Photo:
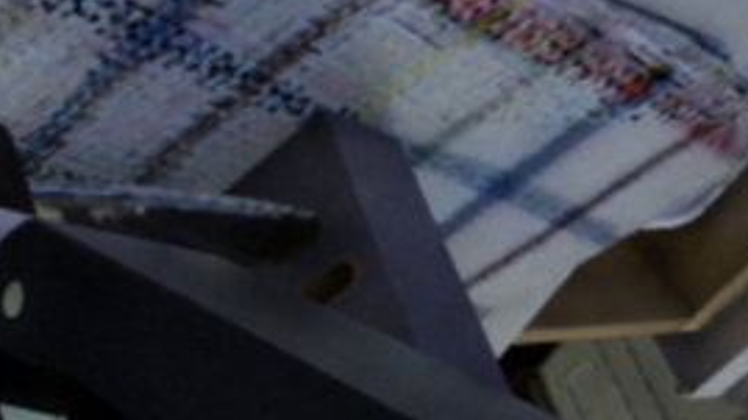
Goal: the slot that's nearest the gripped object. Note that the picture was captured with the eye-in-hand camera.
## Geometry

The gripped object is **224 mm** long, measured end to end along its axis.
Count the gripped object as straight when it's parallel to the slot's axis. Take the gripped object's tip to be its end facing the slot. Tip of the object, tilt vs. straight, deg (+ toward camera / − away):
-8.5°
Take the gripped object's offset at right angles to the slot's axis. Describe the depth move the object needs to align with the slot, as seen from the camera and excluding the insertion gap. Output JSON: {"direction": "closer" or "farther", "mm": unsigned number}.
{"direction": "closer", "mm": 6}
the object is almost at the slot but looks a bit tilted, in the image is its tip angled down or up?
its tip is angled up.
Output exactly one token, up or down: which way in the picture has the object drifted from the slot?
up
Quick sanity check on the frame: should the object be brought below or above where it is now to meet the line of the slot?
Below
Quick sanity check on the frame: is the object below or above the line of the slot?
Above
